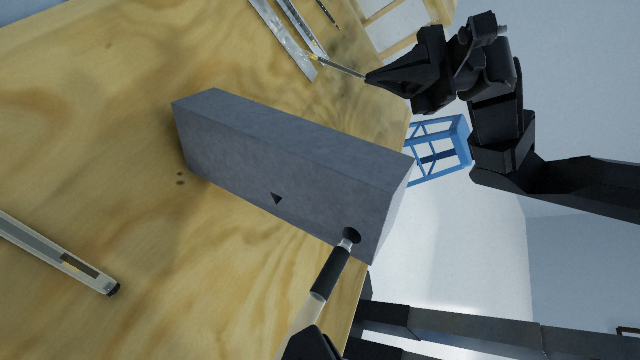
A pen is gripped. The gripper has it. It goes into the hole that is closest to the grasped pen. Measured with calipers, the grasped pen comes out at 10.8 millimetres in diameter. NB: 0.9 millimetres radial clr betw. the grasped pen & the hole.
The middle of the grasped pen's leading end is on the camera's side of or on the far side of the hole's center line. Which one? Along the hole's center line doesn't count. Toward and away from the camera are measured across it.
far side
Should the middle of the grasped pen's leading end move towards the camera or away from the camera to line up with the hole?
towards
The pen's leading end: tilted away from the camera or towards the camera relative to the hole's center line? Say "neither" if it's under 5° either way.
towards
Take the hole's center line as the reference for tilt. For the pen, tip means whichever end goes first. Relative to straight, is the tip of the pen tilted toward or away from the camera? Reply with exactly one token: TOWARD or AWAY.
TOWARD
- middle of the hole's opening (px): (351, 235)
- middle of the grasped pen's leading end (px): (347, 241)
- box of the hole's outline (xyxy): [341, 226, 361, 243]
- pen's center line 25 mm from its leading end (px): (328, 277)
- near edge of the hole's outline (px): (355, 229)
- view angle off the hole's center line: 50°
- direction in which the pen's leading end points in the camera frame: [0.48, -0.66, 0.59]
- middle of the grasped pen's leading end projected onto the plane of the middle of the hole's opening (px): (348, 240)
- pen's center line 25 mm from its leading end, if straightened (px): (326, 271)
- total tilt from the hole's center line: 11°
